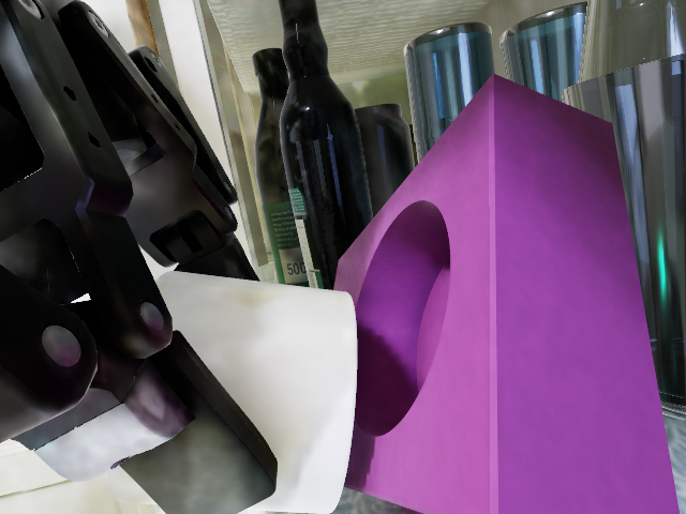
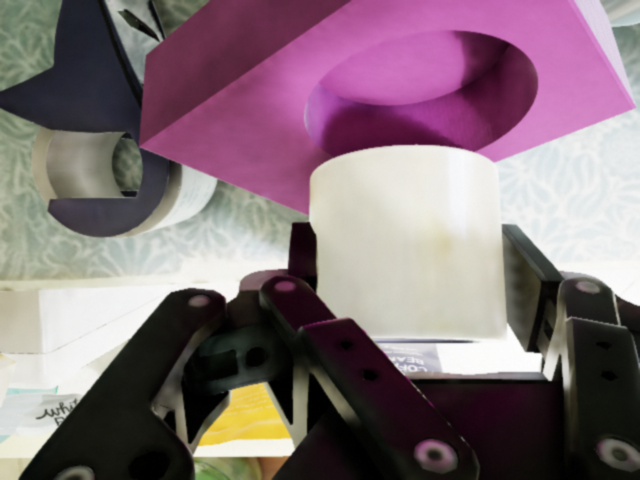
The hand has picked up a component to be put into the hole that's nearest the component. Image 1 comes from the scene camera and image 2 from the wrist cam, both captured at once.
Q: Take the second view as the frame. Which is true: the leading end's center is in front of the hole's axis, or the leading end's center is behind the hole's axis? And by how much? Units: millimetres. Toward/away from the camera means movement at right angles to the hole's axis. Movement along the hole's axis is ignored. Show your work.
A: The second view: leading end at (401, 177), hole at (418, 112)
The first view: leading end at (338, 394), hole at (388, 312)
Let g be the gap along the axis, d the offset away from the second view's camera, and s the offset to the right in the second view
s ≈ -6.9 mm
In the second view it looks 18.3 mm out along the axis: 0.84 g + 0.55 d + 0.01 s = 18.3
In the first view it looks 25.5 mm across the axis (down is positive): 0.99 d + 0.14 s = 25.5
Solving: g = 4.4 mm, d = 26.7 mm
Answer: behind, 26.7 mm
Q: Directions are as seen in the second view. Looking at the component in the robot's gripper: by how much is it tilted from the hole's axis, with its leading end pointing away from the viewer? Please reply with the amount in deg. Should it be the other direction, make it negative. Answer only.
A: -9
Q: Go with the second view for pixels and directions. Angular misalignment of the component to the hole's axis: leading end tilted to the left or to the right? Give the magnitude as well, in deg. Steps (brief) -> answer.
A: Leading end at (401, 177)
50 mm back along its center line: (405, 340)
If it were straight, that would be at (421, 337)
The difference has a component of 17.4 px to the left
At about 3.55 px/mm, that's 17.4 / 3.55 = 4.9 mm
Its tail end leans asin(4.9 / 50) = 6° that way, so its leading end points to the right
Answer: right, 6°
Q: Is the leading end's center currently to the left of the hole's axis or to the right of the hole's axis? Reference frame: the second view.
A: left
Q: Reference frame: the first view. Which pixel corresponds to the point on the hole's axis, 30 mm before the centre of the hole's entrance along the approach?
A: (277, 283)
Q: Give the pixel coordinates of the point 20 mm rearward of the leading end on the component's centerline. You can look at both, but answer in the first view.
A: (266, 387)
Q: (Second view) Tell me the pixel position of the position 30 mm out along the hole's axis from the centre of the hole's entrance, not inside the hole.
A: (432, 215)
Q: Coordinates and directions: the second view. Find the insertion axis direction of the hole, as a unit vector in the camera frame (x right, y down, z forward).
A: [-0.06, -0.93, 0.37]
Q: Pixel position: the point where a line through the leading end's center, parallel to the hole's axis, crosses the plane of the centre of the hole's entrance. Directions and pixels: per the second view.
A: (400, 164)
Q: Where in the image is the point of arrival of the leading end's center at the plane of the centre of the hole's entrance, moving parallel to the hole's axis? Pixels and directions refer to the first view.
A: (353, 397)
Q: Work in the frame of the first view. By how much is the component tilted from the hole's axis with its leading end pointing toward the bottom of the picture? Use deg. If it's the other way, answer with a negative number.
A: -7
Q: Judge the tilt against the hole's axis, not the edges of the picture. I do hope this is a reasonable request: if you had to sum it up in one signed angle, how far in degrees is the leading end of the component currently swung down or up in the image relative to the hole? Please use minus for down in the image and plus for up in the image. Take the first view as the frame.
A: +7°
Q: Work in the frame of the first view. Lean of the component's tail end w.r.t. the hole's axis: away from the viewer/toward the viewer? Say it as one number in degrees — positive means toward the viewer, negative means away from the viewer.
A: -8
